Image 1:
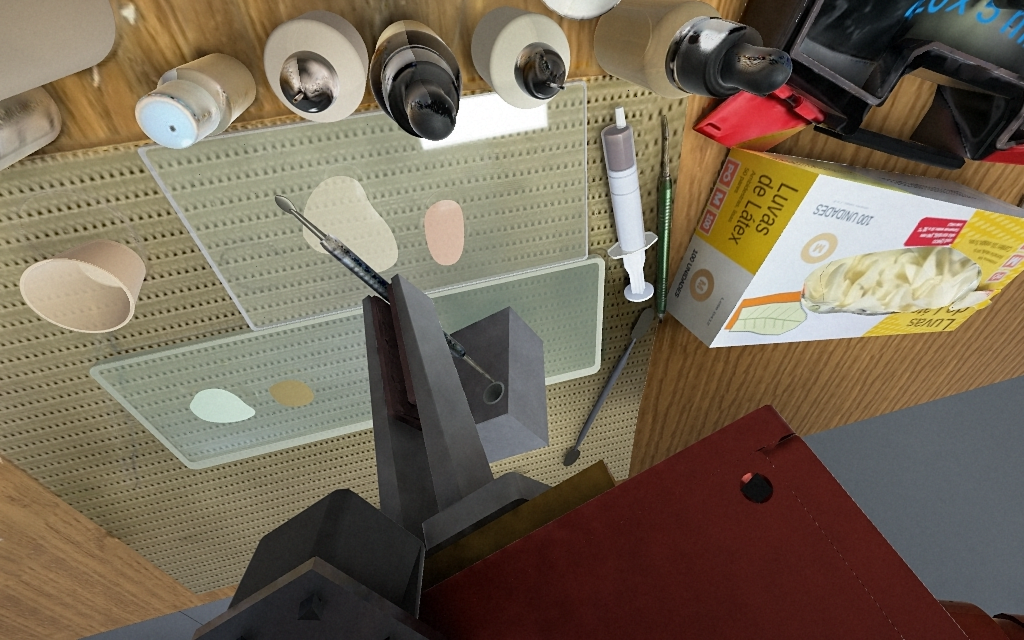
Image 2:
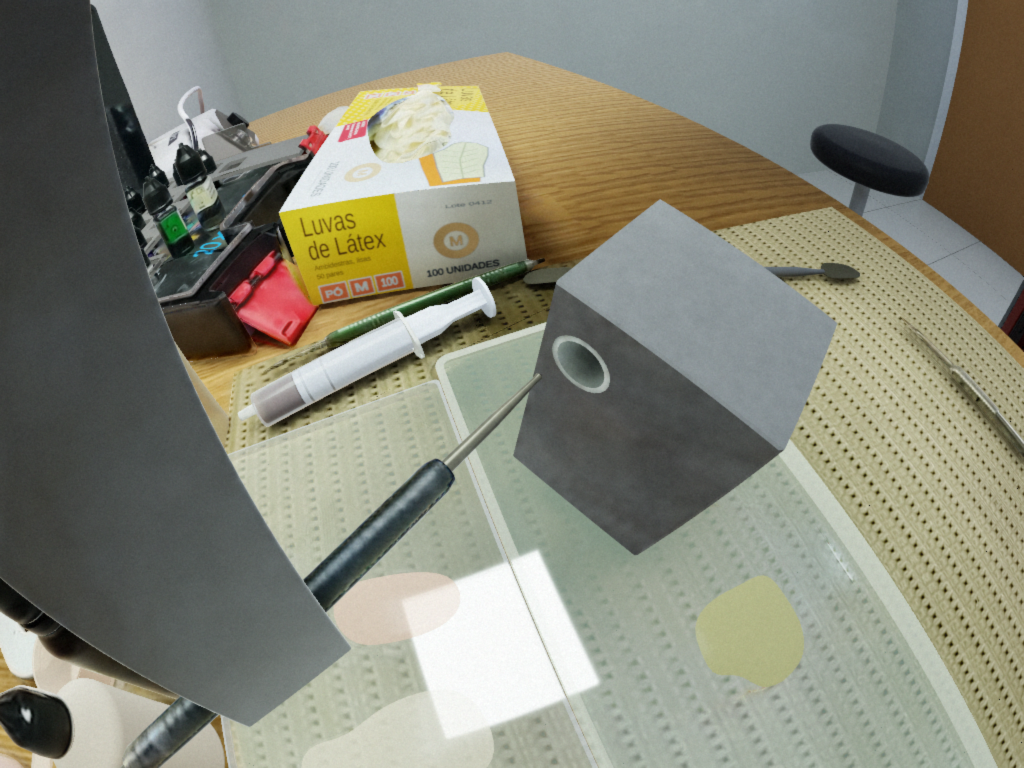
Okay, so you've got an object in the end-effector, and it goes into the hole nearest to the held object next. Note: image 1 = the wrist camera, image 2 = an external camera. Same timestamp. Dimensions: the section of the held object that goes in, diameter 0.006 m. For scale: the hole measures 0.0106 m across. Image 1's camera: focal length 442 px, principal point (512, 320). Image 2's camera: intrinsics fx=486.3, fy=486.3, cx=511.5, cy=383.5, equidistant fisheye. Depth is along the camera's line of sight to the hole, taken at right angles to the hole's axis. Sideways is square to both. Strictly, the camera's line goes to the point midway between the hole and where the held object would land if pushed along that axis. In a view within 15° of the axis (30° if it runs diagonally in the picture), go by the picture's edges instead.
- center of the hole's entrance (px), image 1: (493, 392)
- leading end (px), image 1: (494, 381)
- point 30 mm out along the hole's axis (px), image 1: (454, 361)
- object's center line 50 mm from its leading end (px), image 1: (424, 322)
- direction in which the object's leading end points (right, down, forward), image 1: [0.56, 0.58, 0.59]
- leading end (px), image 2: (541, 374)
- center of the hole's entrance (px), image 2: (580, 365)
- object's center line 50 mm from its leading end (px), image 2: (329, 578)
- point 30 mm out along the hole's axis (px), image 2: (464, 479)
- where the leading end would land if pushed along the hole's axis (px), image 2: (559, 356)
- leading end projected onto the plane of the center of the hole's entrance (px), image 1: (500, 387)
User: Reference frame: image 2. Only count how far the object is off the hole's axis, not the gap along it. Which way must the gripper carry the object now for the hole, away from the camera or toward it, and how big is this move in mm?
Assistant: Toward the camera, 2.8 mm.
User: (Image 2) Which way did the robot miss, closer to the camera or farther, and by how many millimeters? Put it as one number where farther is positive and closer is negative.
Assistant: +2.8 mm
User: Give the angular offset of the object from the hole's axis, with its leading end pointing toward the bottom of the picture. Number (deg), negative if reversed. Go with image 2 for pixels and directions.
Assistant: -0.6
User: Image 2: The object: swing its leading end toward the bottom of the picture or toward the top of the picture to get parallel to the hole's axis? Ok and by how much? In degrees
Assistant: down, 0.6°
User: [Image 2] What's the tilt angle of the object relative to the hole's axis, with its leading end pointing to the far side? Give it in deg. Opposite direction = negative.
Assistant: -0.7
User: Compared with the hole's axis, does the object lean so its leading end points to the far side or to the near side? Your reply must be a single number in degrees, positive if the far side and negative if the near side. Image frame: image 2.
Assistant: -0.7
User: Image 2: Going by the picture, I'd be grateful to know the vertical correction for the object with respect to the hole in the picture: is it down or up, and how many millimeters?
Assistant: Down, 3.7 mm
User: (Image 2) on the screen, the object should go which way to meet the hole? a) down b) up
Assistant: a
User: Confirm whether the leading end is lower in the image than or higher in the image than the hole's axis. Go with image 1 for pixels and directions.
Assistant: higher
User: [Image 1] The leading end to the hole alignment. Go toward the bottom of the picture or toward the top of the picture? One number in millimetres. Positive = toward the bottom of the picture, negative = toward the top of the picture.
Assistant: 4.4
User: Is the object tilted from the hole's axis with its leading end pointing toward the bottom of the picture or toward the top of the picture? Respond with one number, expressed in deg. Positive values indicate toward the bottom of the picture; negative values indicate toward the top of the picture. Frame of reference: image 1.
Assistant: 0.2
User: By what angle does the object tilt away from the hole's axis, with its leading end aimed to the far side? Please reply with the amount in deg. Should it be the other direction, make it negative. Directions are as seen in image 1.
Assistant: -0.9
